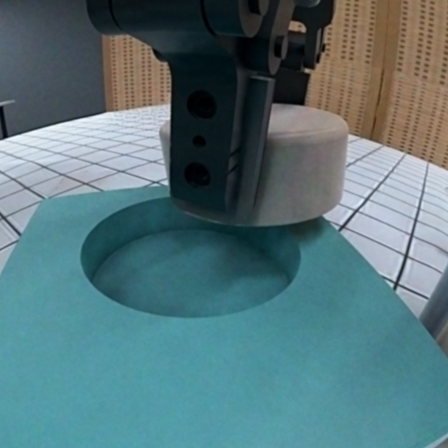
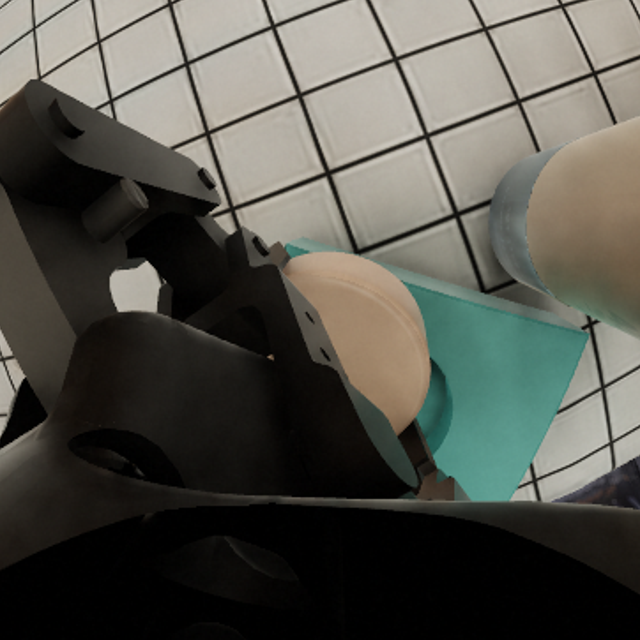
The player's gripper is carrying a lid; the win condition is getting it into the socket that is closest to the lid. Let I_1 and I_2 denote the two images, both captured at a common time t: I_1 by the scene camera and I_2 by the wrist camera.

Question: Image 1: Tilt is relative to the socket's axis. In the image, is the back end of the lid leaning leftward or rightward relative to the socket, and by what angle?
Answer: Leftward, 7.8°

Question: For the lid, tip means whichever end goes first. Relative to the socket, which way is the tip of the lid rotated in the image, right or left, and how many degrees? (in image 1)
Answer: Right, 7.8 degrees

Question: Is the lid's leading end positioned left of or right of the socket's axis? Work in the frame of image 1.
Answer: right

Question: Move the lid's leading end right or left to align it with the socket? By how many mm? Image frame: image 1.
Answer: left, 20.5 mm

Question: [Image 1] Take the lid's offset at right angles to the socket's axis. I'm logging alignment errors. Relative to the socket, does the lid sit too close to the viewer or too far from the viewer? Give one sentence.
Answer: It sits too far from the viewer.

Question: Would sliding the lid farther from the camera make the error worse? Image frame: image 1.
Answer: Yes

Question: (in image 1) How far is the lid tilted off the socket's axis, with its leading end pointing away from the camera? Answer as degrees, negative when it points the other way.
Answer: 2.2

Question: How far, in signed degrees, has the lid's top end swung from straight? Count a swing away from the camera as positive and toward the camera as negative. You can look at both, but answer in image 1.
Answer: -2.2°
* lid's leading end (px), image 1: (256, 184)
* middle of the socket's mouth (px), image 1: (190, 238)
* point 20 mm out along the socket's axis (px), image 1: (191, 176)
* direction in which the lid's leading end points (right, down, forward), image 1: [0.13, 0.75, 0.65]
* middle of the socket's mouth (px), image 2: (364, 414)
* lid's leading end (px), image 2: (331, 340)
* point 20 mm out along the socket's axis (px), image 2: (362, 440)
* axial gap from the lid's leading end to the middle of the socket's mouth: 8.8 mm
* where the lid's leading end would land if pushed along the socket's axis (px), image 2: (333, 333)
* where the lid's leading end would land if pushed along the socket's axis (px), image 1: (253, 205)
